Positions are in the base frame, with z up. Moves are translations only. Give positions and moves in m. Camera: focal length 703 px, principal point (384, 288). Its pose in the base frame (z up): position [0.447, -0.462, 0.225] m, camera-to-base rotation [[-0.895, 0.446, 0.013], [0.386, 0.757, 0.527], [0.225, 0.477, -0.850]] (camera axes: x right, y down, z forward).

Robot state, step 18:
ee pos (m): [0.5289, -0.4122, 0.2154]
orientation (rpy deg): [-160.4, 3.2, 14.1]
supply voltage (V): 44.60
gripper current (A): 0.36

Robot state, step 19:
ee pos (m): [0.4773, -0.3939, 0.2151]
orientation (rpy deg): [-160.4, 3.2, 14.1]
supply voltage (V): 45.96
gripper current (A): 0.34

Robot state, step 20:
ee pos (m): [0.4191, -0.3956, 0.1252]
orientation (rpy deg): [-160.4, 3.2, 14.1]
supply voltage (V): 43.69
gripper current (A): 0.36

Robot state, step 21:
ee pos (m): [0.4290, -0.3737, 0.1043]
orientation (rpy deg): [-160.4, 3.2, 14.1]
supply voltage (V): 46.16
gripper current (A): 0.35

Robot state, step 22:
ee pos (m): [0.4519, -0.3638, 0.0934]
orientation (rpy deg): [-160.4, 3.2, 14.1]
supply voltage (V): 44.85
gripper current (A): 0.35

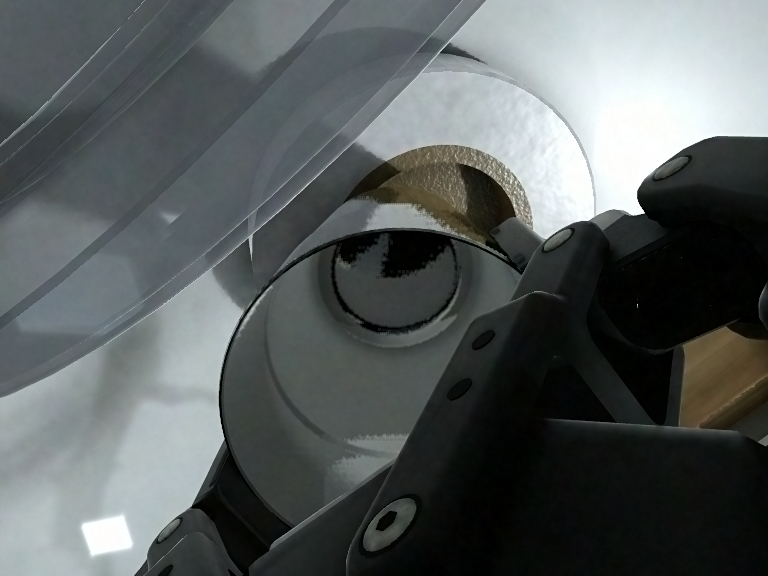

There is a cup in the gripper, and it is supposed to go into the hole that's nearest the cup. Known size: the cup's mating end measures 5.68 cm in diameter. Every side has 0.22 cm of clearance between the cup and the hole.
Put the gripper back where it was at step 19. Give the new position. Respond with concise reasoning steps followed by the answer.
Now at [0.4519, -0.3638, 0.0934]
Move by [0.0254, -0.0301, 0.1217]
x: 0.4519 + 0.0254 = 0.4773
y: -0.3638 - 0.0301 = -0.3939
z: 0.0934 + 0.1217 = 0.2151
Final answer: [0.4773, -0.3939, 0.2151]
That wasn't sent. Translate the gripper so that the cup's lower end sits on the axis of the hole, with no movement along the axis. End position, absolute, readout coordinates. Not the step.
[0.4379, -0.3582, 0.0934]
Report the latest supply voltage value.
44.85 V
